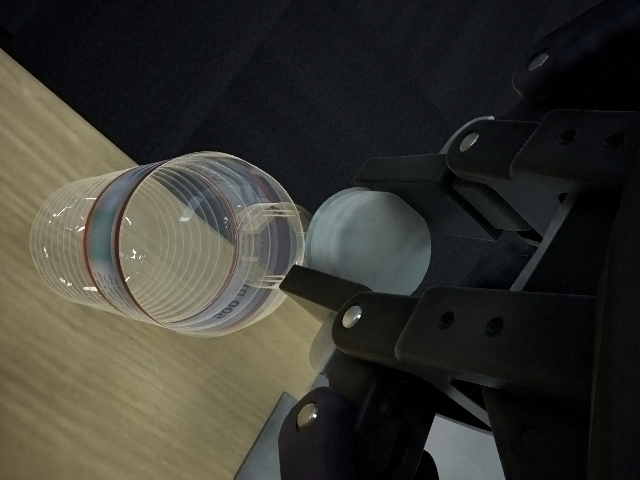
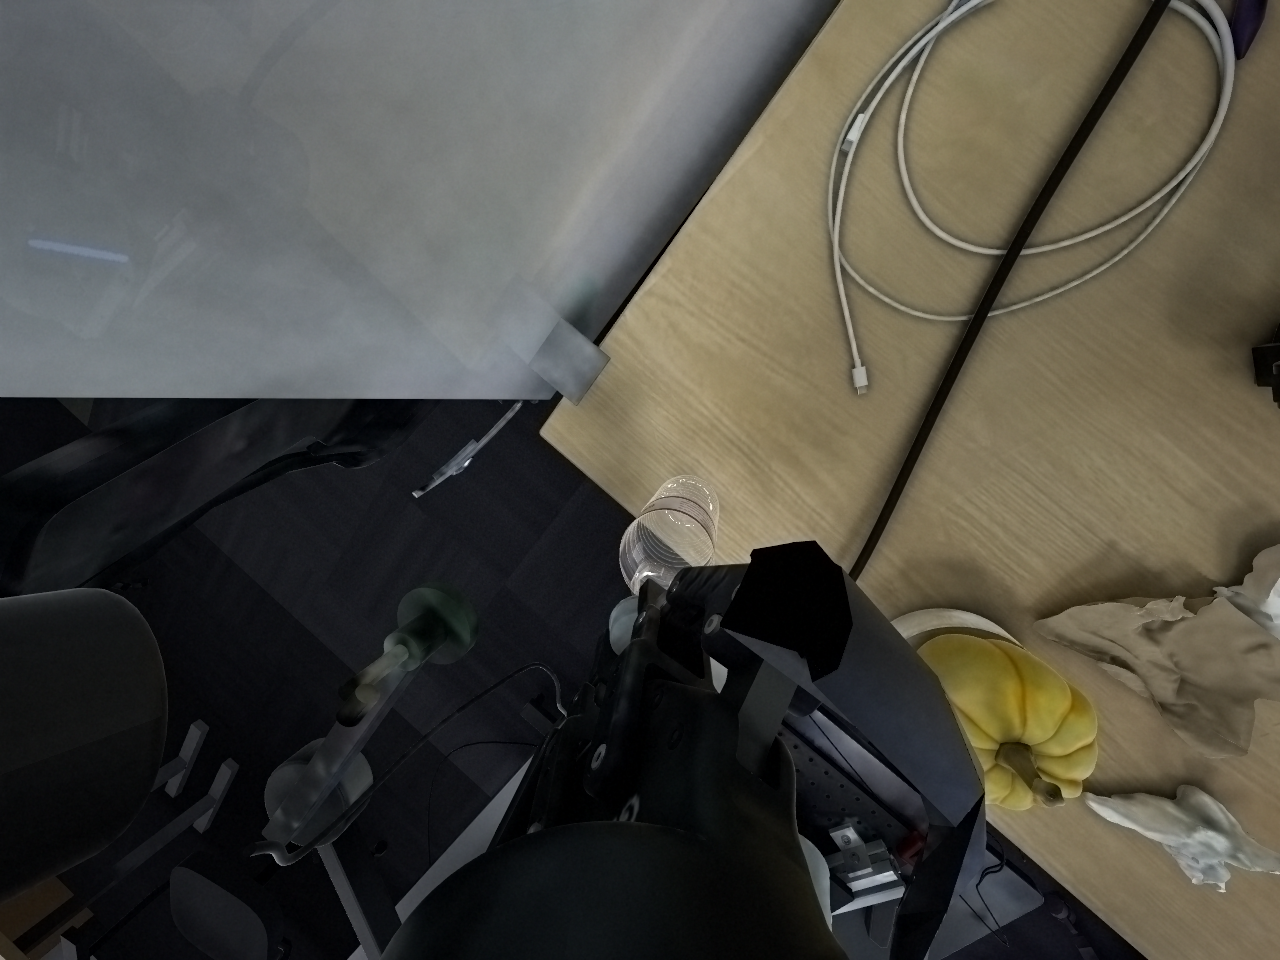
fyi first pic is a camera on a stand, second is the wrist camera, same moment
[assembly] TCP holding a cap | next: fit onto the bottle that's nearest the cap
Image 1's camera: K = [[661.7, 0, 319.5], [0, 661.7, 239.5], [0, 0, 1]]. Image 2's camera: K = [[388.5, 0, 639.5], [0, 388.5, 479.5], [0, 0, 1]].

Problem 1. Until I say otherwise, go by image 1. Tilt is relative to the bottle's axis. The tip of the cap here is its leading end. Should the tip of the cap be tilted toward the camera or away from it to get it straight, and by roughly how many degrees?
Toward the camera, 12°
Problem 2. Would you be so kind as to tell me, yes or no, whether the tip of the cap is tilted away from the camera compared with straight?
Yes
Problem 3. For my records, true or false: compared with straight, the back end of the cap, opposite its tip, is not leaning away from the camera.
True
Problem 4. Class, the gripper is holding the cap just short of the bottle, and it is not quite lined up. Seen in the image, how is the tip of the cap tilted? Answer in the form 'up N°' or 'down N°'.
up 4°
